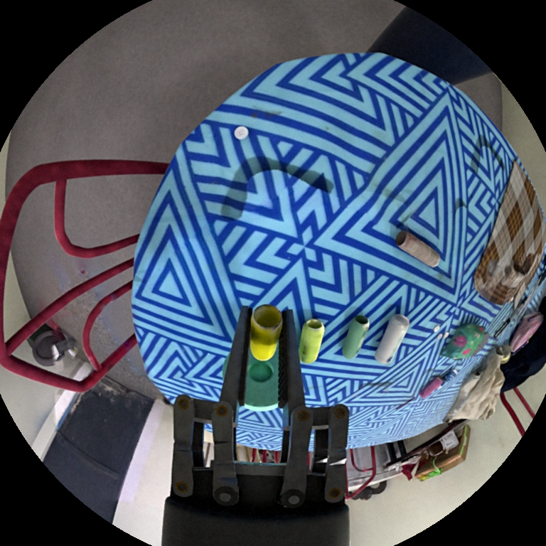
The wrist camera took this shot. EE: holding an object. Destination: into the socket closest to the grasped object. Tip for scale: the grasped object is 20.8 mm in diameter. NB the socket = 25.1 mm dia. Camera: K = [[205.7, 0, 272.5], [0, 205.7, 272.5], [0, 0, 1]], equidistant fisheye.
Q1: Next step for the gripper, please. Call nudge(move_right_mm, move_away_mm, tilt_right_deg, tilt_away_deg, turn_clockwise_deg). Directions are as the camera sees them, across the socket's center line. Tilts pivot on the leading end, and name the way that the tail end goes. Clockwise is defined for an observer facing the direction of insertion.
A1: nudge(-2.4, -5.5, -3, 5, 0)

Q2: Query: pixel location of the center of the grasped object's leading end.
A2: (262, 350)

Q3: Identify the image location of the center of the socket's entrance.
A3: (260, 370)

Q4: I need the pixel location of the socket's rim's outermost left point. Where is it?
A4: (247, 370)

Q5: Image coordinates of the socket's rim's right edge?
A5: (273, 370)

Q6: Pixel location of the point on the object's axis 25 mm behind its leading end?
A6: (264, 338)

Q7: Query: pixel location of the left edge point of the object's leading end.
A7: (252, 350)

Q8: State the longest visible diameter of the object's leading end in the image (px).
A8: 21

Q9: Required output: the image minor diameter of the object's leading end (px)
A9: 19

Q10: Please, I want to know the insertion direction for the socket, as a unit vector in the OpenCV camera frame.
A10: [-0.04, 0.75, 0.66]

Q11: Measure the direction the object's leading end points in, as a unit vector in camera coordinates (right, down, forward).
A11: [-0.09, 0.70, 0.71]

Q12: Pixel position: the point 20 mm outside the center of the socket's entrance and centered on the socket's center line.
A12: (260, 362)

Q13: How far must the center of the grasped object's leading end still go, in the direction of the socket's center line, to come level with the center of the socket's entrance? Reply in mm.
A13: Can't tell exactly at this size: roughly 13 to 35 mm. A closer look would settle it.

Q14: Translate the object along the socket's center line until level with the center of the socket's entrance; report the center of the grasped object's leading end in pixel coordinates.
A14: (262, 365)

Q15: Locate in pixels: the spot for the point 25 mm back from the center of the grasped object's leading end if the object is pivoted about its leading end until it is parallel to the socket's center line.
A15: (262, 336)

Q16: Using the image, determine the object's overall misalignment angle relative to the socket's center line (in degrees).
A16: 5

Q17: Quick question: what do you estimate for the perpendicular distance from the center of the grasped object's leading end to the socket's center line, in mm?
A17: 6
